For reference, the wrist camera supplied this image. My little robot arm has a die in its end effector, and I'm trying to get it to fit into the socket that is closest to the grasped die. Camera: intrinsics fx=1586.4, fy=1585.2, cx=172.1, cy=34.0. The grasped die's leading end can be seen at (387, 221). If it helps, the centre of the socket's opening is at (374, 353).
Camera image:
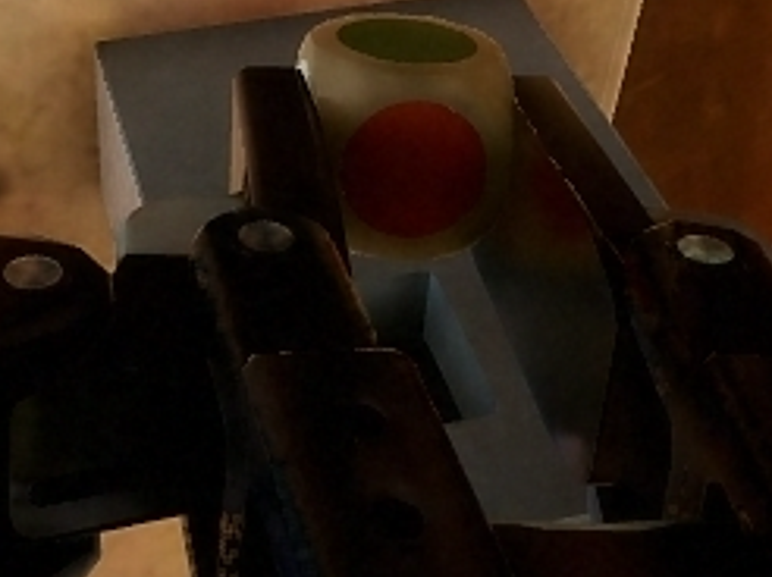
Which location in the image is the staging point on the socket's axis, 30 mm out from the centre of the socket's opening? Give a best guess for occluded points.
(391, 170)
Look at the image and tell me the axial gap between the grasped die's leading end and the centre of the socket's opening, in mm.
27.0
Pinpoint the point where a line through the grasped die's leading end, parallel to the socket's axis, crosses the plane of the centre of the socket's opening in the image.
(371, 386)
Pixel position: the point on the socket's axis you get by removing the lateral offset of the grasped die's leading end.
(389, 189)
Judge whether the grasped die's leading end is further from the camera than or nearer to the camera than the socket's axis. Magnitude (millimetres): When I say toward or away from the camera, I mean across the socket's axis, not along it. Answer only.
5.1 mm nearer
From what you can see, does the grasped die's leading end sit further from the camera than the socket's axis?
No
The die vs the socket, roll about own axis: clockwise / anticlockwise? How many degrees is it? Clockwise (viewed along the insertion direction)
11° clockwise
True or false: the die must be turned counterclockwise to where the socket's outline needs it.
True
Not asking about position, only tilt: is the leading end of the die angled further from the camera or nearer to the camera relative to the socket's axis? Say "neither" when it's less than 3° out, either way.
Nearer
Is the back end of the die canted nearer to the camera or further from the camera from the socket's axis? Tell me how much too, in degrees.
19° further
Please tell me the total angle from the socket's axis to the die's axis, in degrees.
19
